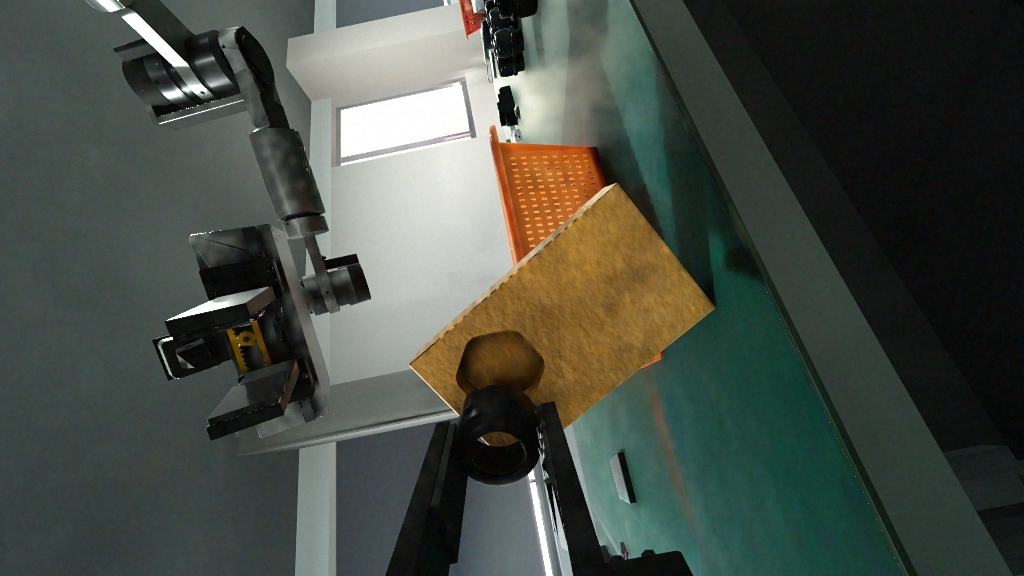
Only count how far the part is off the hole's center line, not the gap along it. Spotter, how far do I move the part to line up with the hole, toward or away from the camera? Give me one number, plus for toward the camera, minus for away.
+20.1 mm
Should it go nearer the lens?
Yes
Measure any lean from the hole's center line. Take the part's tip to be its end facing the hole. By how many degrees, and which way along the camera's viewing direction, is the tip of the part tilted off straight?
5° toward the camera
